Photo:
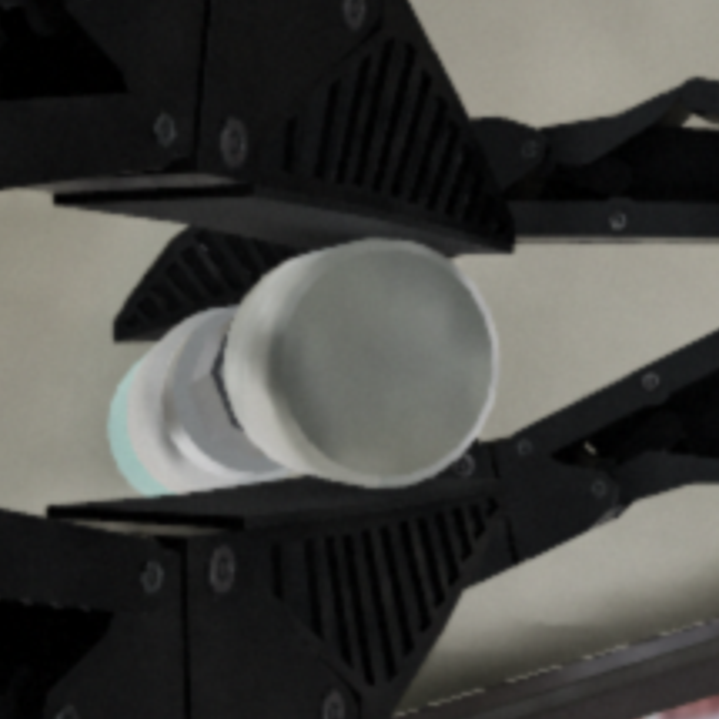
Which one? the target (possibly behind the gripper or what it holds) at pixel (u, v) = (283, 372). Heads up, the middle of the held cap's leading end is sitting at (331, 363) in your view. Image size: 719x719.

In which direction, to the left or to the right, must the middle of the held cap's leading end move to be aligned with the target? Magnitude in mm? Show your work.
Leading end at (331, 363), target at (283, 372)
Gap along the axis ≈ 51.5 mm
Pushed straight on, it lands at (254, 403)
Its miss has a component of 27.5 px to the left
Scale that way ≈ 5.79 px/mm
Offset = 27.5 / 5.79 = 4.7 mm
Answer: 4.7 mm right

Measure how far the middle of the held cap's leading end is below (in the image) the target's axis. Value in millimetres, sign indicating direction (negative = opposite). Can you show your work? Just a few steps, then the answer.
Leading end at (331, 363), target at (283, 372)
Gap along the axis ≈ 51.5 mm
Pushed straight on, it lands at (254, 403)
Its miss has a component of 32.5 px toward the bottom of the picture
Scale that way ≈ 6.07 px/mm
Offset = 32.5 / 6.07 = 5.4 mm
Answer: 5.4

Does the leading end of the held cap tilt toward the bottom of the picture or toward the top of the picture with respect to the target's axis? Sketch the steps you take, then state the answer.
Leading end at (331, 363)
20 mm back along its center line: (375, 363)
If it were straight, that would be at (371, 343)
The difference has a component of 19.2 px toward the bottom of the picture
At about 8.06 px/mm, that's 19.2 / 8.06 = 2.4 mm
Its back end leans asin(2.4 / 20) = 7° that way, so its leading end points toward the top of the picture
Answer: Up
